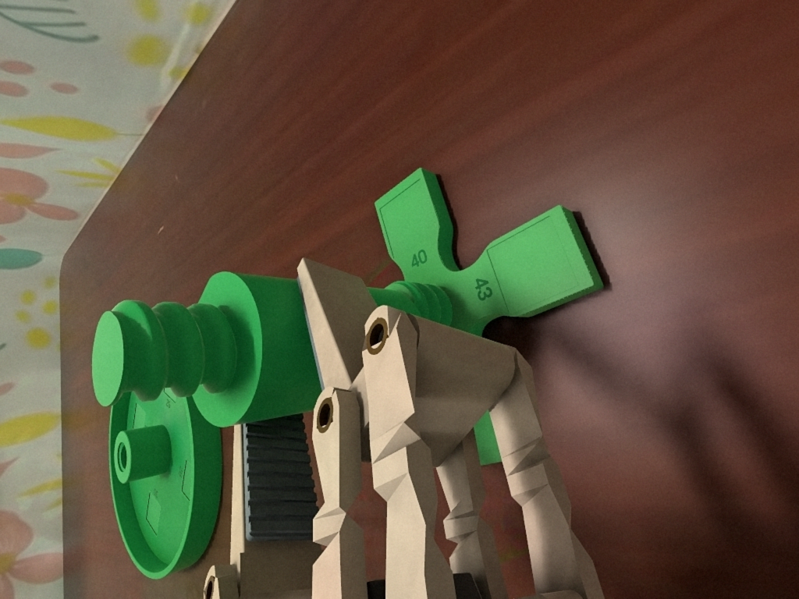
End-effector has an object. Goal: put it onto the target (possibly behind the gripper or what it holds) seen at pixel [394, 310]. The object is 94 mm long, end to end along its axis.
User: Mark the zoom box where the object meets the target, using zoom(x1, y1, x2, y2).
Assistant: zoom(170, 210, 510, 550)
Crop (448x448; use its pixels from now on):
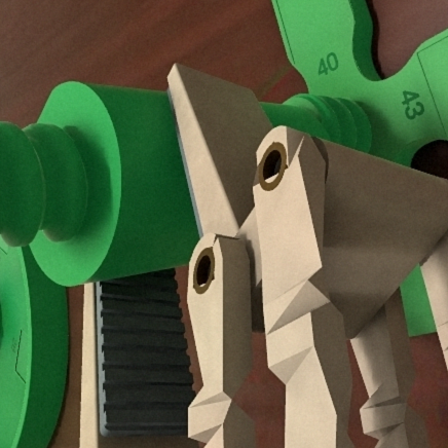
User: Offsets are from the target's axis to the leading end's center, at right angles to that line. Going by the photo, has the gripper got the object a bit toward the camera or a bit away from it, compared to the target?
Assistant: A bit away from the camera, 3 mm.
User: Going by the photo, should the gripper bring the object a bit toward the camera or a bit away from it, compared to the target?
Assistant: A bit toward the camera, 3 mm.
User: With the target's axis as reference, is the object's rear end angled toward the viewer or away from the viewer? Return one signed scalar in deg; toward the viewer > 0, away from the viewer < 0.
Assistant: 1
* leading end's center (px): [281, 174]
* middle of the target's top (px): [294, 132]
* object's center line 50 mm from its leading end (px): [136, 179]
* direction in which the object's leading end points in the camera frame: [0.64, 0.05, 0.76]
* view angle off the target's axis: 42 degrees
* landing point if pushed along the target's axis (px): [288, 174]
